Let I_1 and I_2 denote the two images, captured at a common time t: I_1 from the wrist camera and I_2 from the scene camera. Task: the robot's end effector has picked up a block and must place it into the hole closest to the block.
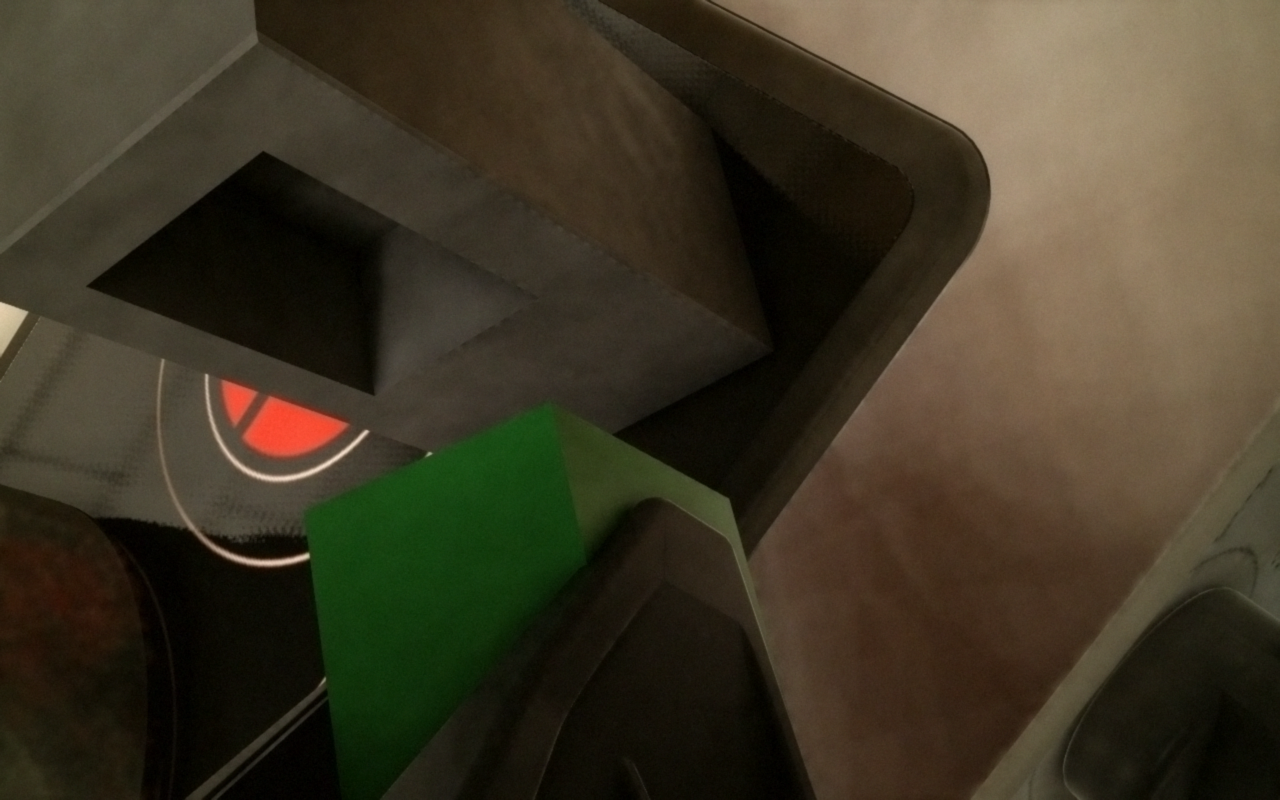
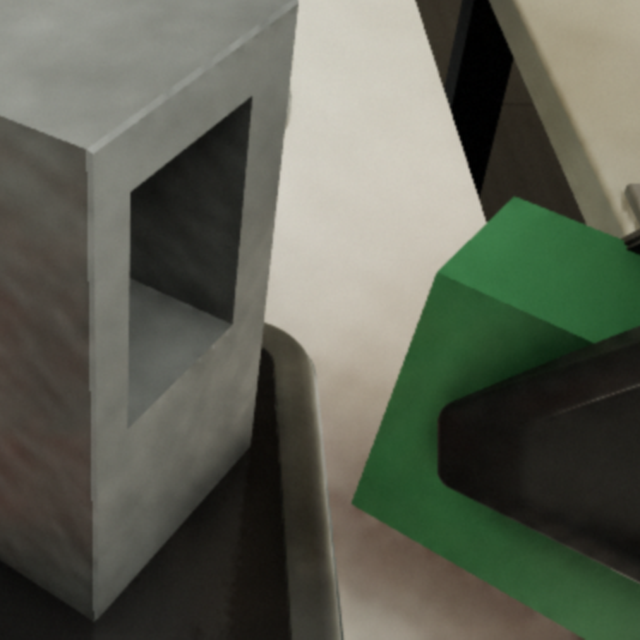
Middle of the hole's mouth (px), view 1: (327, 292)
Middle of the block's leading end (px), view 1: (536, 504)
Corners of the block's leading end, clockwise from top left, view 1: (303, 511), (550, 401), (729, 498), (526, 577)
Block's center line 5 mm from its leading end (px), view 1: (546, 551)
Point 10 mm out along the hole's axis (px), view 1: (335, 370)
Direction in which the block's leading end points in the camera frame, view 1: [-0.23, -0.89, 0.40]
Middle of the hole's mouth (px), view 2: (188, 267)
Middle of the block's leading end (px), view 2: (431, 352)
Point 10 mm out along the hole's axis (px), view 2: (253, 295)
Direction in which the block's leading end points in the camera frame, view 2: [-0.77, -0.42, 0.48]
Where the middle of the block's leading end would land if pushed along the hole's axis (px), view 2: (241, 272)
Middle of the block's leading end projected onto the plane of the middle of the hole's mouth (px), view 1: (495, 262)
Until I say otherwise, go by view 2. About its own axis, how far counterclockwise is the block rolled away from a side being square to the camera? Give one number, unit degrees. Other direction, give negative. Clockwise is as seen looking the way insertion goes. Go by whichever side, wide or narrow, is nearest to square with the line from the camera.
34
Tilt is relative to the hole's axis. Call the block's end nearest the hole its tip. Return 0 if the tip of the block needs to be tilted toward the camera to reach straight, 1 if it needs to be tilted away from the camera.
1
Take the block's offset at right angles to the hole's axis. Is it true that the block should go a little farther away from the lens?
No
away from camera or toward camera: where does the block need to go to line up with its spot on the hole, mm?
toward camera, 18 mm
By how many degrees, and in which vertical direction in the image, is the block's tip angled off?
3° up
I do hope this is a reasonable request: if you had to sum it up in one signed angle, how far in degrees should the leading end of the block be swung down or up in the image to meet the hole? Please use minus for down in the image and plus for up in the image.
-3°
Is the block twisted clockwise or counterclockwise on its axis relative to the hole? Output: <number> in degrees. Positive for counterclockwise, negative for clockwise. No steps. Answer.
-8
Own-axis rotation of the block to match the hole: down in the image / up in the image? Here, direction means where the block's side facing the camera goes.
Down
